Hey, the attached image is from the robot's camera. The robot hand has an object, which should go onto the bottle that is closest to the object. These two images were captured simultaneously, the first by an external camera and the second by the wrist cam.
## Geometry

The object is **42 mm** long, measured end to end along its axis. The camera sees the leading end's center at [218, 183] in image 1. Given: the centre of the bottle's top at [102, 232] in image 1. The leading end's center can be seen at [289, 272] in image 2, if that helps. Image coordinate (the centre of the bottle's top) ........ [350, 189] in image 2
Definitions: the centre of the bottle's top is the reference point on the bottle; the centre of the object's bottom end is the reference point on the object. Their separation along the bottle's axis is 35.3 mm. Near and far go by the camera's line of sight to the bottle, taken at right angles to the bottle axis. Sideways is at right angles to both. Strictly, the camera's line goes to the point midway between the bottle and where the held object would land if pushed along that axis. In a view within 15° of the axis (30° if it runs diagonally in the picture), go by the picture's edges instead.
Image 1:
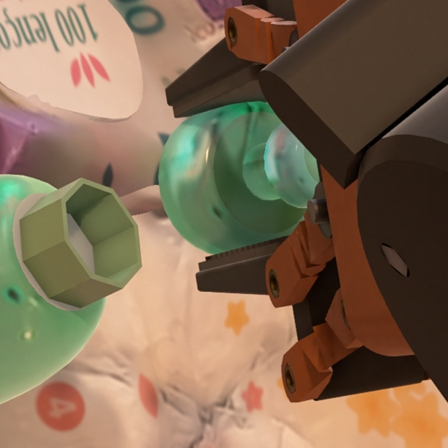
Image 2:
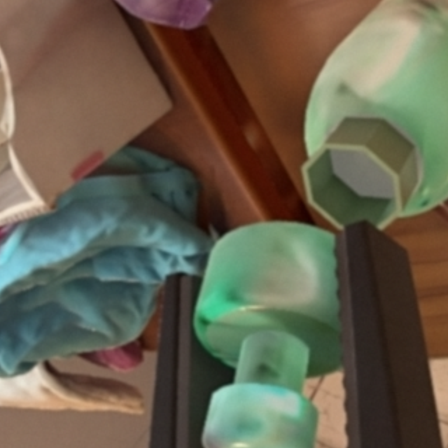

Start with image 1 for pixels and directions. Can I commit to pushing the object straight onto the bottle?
Not yet. Swing the object's back end 7° up in the image and 20° away from the camera, pivoting on its leading end. Shift the object 1.6 mm up in the image and 1.5 mm towards the camera. Then push it straight on.
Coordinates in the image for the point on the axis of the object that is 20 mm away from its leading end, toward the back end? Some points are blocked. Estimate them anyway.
[269, 171]
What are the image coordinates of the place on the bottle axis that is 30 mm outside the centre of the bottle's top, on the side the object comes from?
[195, 187]
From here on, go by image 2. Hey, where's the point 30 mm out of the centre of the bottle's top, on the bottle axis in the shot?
[299, 263]
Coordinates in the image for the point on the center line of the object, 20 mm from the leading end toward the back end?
[274, 354]
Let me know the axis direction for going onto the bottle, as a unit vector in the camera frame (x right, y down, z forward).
[0.52, -0.43, 0.74]
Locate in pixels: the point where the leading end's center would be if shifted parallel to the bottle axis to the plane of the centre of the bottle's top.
[352, 182]
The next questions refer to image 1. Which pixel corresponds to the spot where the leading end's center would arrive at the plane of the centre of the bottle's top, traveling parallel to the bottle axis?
[108, 237]
